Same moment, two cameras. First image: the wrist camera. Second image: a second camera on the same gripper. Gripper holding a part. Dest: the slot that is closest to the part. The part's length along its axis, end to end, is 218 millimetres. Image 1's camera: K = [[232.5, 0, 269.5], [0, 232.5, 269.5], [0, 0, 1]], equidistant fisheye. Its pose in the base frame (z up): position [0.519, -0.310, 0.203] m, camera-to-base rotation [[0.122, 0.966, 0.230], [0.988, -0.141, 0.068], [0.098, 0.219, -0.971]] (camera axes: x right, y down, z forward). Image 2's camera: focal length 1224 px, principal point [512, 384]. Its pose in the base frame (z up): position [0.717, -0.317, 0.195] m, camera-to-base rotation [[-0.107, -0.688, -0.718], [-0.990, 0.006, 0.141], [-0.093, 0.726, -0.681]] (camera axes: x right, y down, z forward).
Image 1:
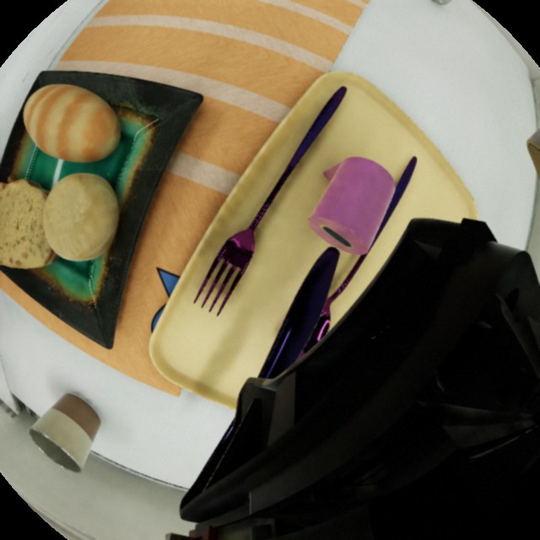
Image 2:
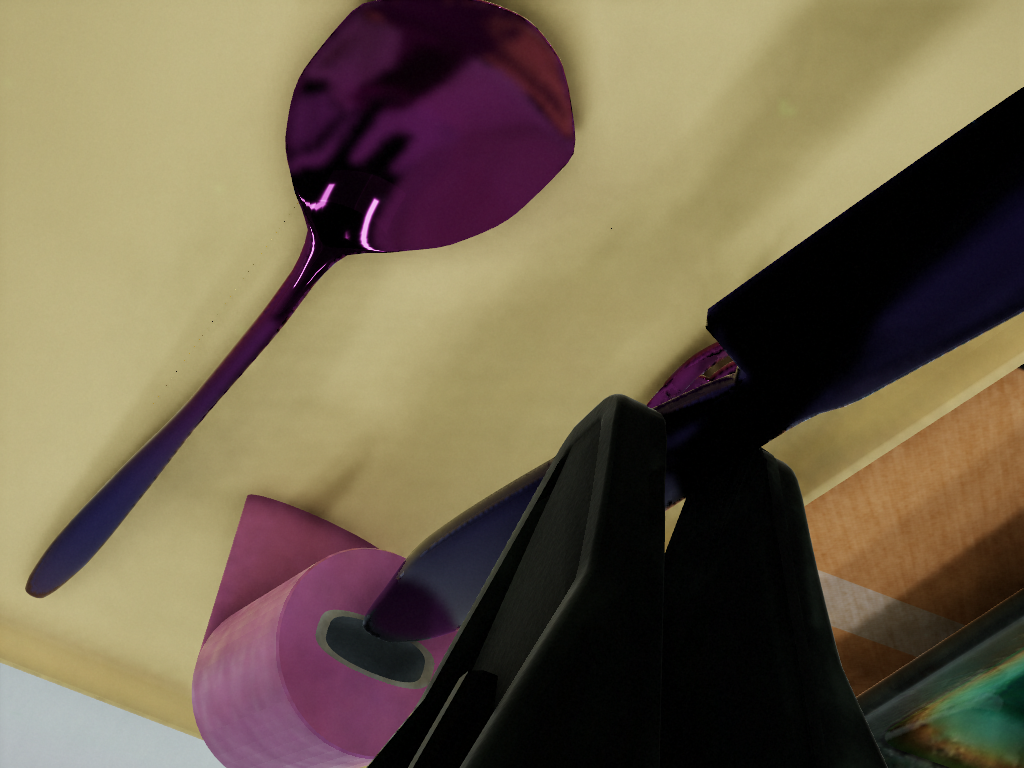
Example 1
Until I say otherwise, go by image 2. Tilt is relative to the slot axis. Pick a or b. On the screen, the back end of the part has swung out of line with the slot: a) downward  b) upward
b
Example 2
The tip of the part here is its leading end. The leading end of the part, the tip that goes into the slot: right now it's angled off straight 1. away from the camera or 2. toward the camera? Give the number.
1
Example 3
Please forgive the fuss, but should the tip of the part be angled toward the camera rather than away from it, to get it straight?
Yes
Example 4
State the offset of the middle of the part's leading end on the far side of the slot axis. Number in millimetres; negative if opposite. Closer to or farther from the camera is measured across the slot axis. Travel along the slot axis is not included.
-1
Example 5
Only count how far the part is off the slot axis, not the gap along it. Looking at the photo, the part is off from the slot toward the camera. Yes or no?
Yes
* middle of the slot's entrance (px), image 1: [337, 237]
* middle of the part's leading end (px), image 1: [335, 247]
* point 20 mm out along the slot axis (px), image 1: [320, 268]
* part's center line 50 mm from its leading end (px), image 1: [295, 331]
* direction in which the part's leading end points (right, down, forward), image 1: [0.44, -0.89, 0.07]
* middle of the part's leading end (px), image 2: [379, 630]
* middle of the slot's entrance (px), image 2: [376, 649]
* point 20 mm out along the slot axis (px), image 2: [430, 625]
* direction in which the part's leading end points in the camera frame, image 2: [-0.46, 0.39, 0.80]
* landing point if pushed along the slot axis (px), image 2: [366, 636]
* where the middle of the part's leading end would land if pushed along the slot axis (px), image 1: [339, 239]
